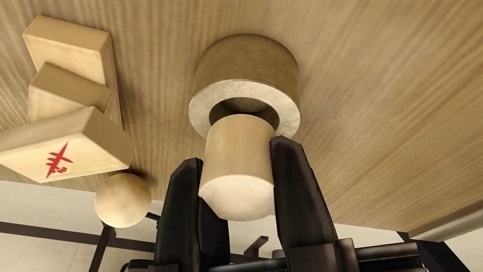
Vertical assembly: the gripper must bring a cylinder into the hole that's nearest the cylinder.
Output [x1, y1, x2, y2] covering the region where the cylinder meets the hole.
[160, 70, 330, 240]
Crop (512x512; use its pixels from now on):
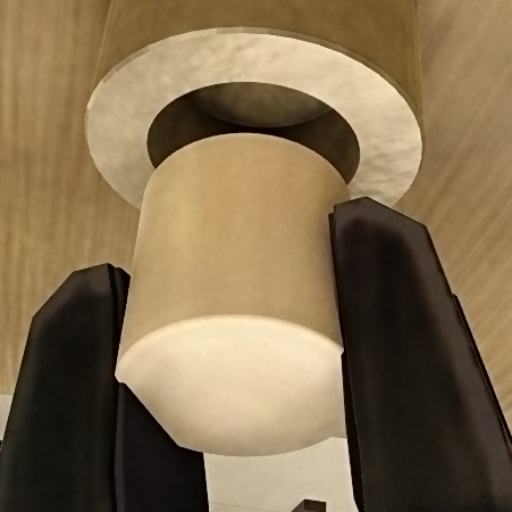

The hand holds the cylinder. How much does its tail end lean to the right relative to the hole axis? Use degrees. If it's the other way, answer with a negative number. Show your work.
Leading end at (247, 211)
20 mm back along its center line: (242, 326)
If it were straight, that would be at (236, 341)
The difference has a component of 4.7 px to the right
At about 7.99 px/mm, that's 4.7 / 7.99 = 0.6 mm
Its tail end leans asin(0.6 / 20) = 2° that way, so its leading end points to the left
=> 2

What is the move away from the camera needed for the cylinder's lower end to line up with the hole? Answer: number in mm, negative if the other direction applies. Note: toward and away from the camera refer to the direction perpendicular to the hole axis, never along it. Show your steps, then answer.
Leading end at (247, 211), hole at (252, 154)
Gap along the axis ≈ 8.3 mm
Pushed straight in, it lands at (251, 164)
Its miss has a component of 9.2 px further from the camera
Scale that way ≈ 4.27 px/mm
Offset = 9.2 / 4.27 = 2.2 mm
=> -2.2

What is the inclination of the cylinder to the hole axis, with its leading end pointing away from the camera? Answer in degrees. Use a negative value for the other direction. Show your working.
If it were straight, the cylinder would be seen about 56° from end-on
It's seen about 46° from end-on
Its tail end leans 56 - 46 = 10° nearer to the camera, so its leading end points further from the camera
=> 10
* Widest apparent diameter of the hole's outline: 213 px
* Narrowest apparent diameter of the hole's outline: 132 px
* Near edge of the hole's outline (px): (259, 82)
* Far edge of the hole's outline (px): (247, 214)
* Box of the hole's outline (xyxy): [146, 81, 360, 215]
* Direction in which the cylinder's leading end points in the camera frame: [0.03, -0.71, 0.71]
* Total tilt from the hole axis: 10 degrees
